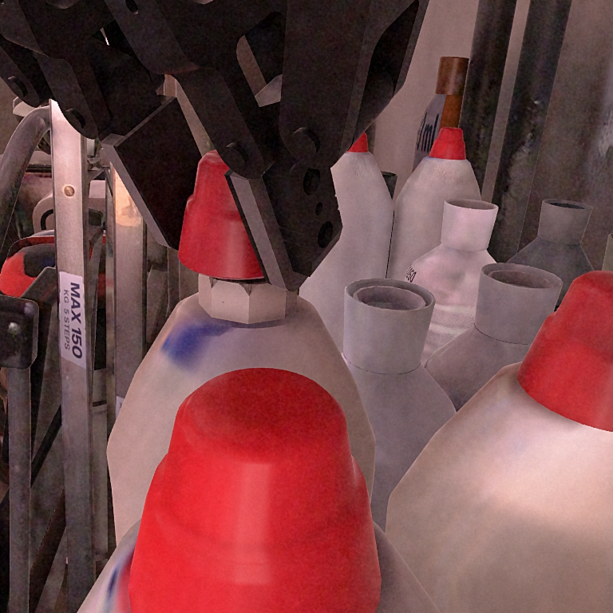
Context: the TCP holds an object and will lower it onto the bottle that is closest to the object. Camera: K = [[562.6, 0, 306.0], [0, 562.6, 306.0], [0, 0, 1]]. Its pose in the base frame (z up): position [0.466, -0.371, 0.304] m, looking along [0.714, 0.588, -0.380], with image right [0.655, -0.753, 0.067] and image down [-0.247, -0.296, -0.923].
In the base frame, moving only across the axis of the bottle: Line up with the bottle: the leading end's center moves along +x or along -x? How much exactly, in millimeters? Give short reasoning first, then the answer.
Move right ≈ 2.2 mm, along [0.72, -0.69, 0.00]
Move to the far side ≈ 3.1 mm, along [0.69, 0.72, 0.00]
x: 2.2 × 0.72 + 3.1 × 0.69 = 3.7 mm
Answer: +x, 3.7 mm

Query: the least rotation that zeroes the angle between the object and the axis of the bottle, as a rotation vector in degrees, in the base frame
[-1, 5, 0]

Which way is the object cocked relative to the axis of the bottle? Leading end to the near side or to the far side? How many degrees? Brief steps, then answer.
If it were straight, the object would be seen about 72° from end-on
It's seen about 68° from end-on
Its rear end leans 72 - 68 = 4° to the near side, so its leading end points to the far side
Answer: far side, 4°

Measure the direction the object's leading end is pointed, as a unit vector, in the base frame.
[0.08, 0.02, -1.00]

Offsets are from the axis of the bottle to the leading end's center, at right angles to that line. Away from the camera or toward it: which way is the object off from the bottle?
toward

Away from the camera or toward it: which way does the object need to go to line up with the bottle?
away

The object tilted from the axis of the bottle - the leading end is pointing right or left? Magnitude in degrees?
right, 3°
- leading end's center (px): (241, 255)
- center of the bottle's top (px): (249, 267)
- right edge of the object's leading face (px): (303, 255)
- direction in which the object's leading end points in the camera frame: [-0.03, 0.89, 0.45]
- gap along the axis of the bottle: 4.5 mm
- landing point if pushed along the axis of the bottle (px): (241, 270)
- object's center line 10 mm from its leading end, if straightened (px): (242, 220)
